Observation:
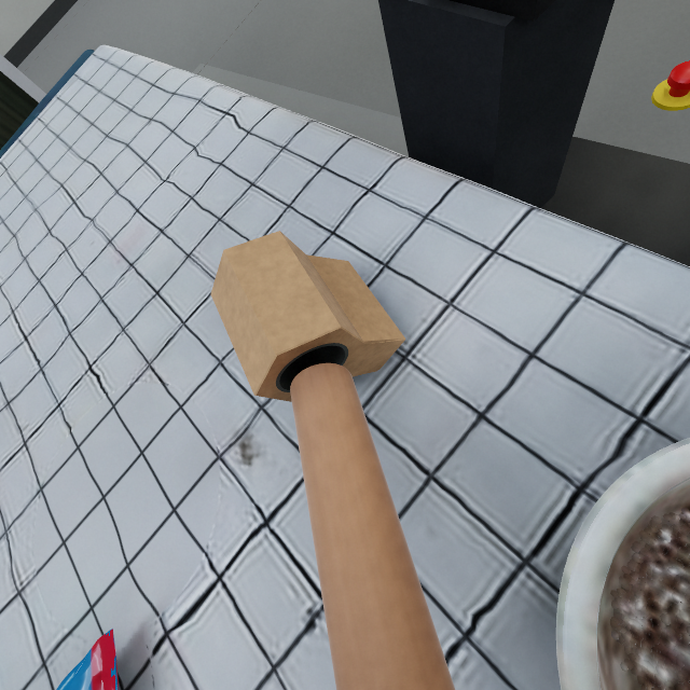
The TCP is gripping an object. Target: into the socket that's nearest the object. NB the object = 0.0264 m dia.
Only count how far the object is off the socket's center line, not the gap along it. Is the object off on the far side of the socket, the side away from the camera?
No
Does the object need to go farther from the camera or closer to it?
Farther from the camera, by 2.2 mm.
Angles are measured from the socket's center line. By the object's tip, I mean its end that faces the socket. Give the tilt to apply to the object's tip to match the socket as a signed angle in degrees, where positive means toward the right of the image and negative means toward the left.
-12°
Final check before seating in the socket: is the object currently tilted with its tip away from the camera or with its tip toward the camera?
It is tilted with its tip 17° away from the camera.
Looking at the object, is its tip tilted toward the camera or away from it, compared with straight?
away
